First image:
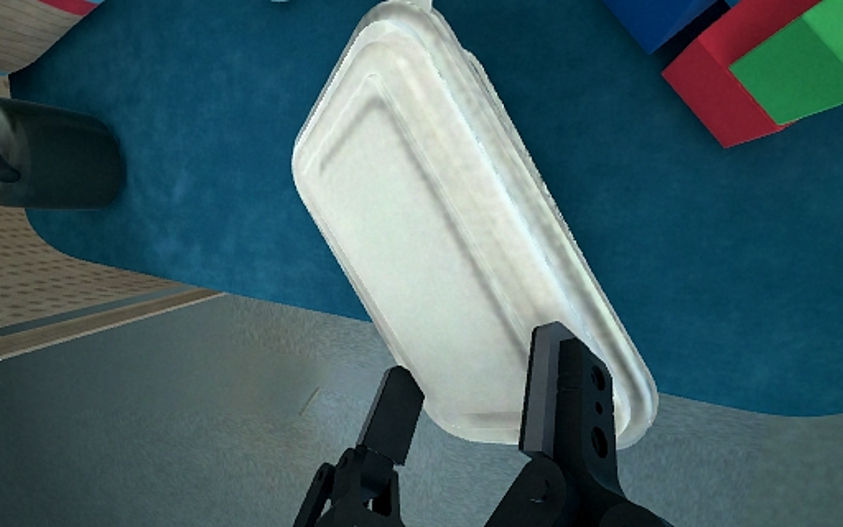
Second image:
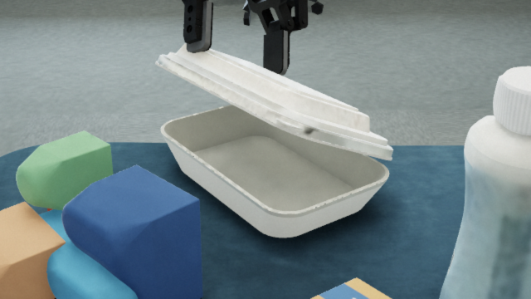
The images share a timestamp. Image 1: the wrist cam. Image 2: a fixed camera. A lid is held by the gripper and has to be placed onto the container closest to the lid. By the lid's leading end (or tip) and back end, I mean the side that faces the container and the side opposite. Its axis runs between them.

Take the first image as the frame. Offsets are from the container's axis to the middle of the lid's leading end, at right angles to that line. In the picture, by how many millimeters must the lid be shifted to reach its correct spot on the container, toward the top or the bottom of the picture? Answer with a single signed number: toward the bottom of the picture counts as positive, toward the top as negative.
-9 mm
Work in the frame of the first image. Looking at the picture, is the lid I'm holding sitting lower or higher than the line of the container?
lower
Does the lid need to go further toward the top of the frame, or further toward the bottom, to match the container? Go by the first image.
Further toward the top
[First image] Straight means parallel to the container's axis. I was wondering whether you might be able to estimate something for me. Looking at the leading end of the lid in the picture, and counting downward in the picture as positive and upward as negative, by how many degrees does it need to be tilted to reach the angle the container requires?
+14°
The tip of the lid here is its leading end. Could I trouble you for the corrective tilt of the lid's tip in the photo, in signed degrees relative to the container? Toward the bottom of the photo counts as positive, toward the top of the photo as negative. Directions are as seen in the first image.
+14°
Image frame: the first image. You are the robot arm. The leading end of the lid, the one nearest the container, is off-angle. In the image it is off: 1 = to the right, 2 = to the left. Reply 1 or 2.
1
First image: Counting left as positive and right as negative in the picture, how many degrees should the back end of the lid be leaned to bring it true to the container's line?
-22°
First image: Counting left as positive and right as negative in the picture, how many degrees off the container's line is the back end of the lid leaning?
22°
